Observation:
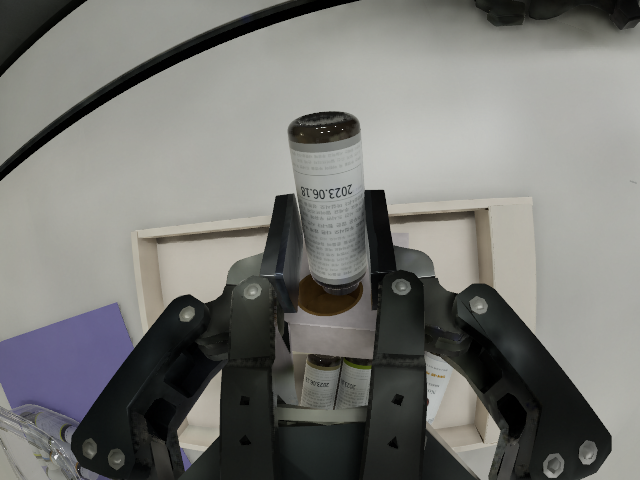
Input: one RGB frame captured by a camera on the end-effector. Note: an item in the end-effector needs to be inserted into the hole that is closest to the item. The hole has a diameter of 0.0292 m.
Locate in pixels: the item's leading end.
(340, 282)

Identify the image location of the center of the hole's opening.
(328, 290)

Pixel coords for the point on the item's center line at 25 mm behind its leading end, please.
(335, 233)

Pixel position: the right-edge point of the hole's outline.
(359, 285)

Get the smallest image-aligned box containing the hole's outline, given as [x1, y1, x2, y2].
[297, 270, 359, 313]

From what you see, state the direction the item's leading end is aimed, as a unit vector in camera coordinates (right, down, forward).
[0.11, 0.82, 0.57]

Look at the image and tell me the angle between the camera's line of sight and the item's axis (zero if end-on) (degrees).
48

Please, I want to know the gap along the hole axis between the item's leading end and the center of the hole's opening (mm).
12.1

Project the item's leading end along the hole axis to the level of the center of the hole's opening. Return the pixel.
(342, 301)

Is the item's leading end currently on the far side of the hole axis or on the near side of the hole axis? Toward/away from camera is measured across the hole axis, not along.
near side

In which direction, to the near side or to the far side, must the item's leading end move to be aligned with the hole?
far side
